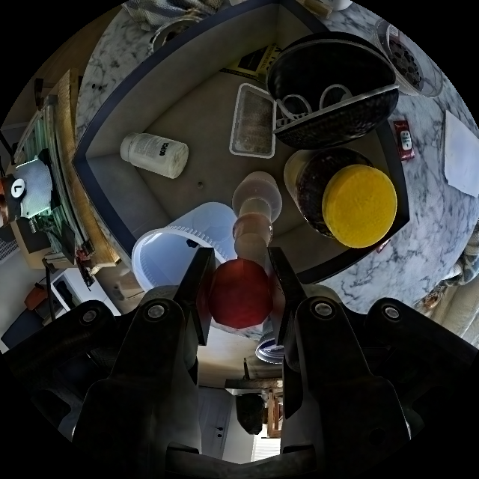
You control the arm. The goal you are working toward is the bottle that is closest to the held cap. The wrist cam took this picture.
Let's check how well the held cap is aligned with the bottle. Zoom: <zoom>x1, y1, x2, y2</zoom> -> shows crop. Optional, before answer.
<zoom>180, 210, 320, 350</zoom>
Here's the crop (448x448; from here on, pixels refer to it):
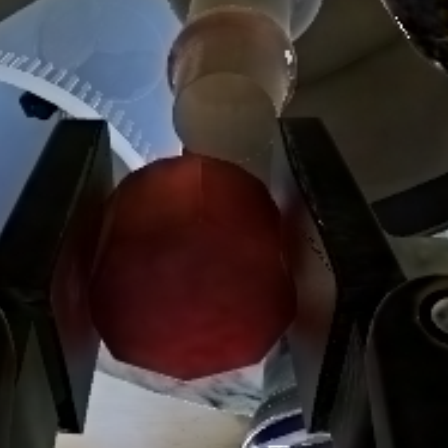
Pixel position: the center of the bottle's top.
(224,120)
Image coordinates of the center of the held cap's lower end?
(190,236)
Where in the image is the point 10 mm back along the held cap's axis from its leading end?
(191,285)
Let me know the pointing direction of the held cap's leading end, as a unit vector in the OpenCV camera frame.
[-0.01, -0.37, 0.93]
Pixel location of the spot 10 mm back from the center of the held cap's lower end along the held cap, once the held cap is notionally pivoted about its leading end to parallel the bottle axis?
(179,291)
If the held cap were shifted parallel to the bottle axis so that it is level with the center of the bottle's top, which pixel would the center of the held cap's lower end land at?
(211,128)
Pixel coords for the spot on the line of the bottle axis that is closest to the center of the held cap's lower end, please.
(207,228)
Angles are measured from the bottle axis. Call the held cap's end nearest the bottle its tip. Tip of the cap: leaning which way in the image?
Left
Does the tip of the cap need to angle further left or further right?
Further right
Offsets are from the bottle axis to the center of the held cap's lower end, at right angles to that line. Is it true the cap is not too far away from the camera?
No
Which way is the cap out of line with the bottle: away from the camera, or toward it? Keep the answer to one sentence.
It is out of line away from the camera.
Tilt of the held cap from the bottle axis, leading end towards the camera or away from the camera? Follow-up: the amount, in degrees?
6.5 degrees away
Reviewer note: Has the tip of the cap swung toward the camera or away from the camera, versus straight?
The tip has swung 6.5° away from the camera.
